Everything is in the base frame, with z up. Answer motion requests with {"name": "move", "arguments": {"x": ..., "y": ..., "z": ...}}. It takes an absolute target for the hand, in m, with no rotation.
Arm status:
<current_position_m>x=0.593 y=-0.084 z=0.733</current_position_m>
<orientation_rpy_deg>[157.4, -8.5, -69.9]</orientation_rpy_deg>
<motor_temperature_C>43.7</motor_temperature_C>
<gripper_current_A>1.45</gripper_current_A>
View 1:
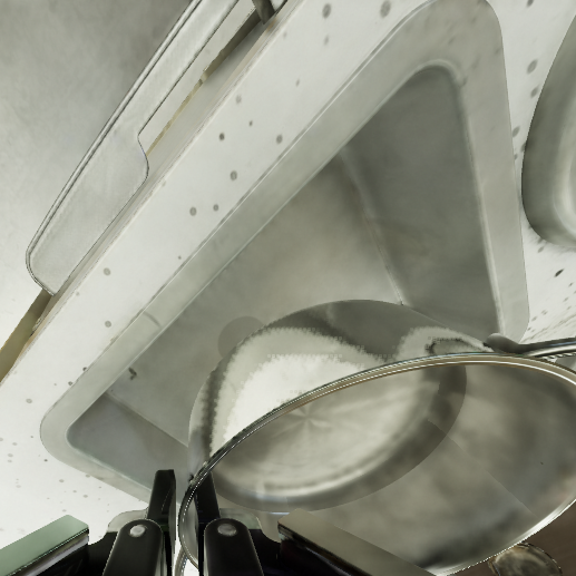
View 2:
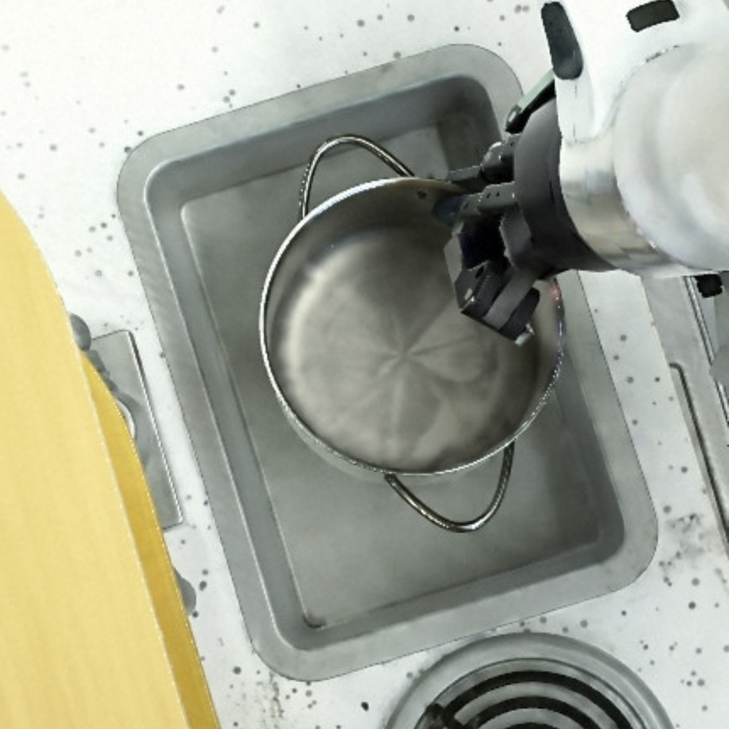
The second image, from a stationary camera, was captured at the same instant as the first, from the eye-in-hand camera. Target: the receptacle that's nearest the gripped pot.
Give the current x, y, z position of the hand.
x=0.593 y=-0.084 z=0.733
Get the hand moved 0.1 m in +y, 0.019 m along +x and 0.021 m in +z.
{"name": "move", "arguments": {"x": 0.612, "y": 0.016, "z": 0.754}}
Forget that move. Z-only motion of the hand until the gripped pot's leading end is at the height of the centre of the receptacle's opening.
{"name": "move", "arguments": {"x": 0.593, "y": -0.084, "z": 0.700}}
